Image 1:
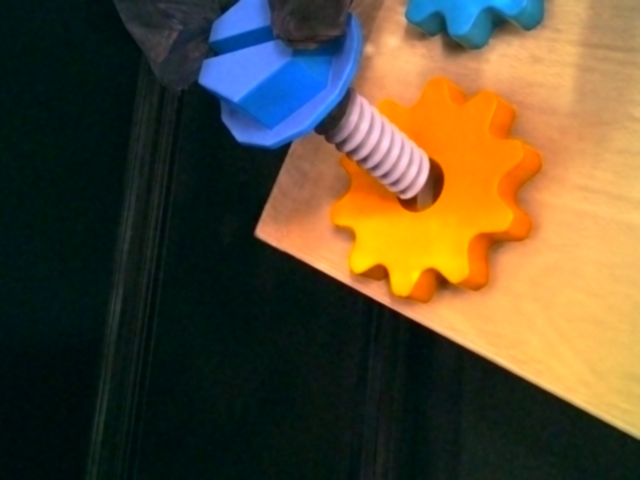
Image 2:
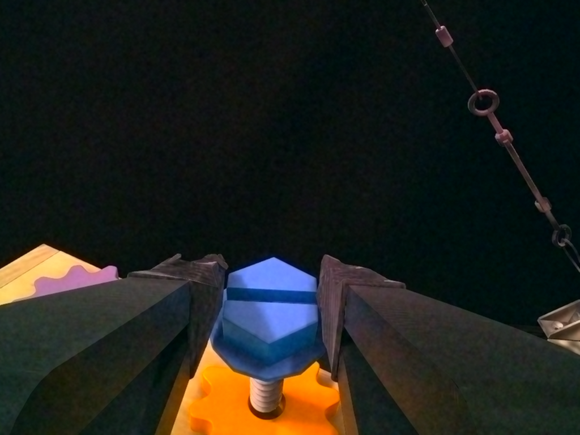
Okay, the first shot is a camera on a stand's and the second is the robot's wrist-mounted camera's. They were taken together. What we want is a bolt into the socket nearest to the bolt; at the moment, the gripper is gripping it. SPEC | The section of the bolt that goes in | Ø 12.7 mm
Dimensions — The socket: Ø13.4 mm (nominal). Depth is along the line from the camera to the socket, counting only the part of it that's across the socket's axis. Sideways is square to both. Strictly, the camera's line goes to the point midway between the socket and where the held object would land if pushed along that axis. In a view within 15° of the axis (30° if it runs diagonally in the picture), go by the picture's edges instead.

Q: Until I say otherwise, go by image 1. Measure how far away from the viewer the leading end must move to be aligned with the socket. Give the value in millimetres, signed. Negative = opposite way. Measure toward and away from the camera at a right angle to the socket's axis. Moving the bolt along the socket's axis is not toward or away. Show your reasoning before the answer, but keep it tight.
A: Image 1: leading end at [412, 178], socket at [419, 184]
Image 2: leading end at [266, 396], socket at [267, 401]
Let g be the gap along the axis, d the offset away from image 1's camera, and s the offset downward in image 1
s ≈ -0.6 mm
In image 1 it looks 2.0 mm out along the axis: 0.62 g + 0.79 d = 2.0
In image 2 it looks 1.7 mm out along the axis: 0.55 g - 0.36 d + 0.75 s = 1.7
Solving: g = 3.7 mm, d = -0.4 mm
Answer: 0.4
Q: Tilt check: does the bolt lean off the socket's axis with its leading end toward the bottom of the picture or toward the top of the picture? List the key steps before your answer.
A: Leading end at [412, 178]
50 mm back along its center line: [279, 67]
If it were straight, that would be at [267, 107]
The difference has a component of 41.7 px toward the top of the picture
At about 5.18 px/mm, that's 41.7 / 5.18 = 8.1 mm
Its rear end leans asin(8.1 / 50) = 9° that way, so its leading end points toward the bottom of the picture
Answer: Down
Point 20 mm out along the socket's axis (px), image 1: [368, 160]
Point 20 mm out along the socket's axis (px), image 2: [271, 366]
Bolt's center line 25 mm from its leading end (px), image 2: [268, 360]
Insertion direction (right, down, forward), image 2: [-0.10, 0.83, 0.55]
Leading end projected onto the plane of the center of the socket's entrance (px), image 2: [265, 402]
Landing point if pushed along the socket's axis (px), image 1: [421, 183]
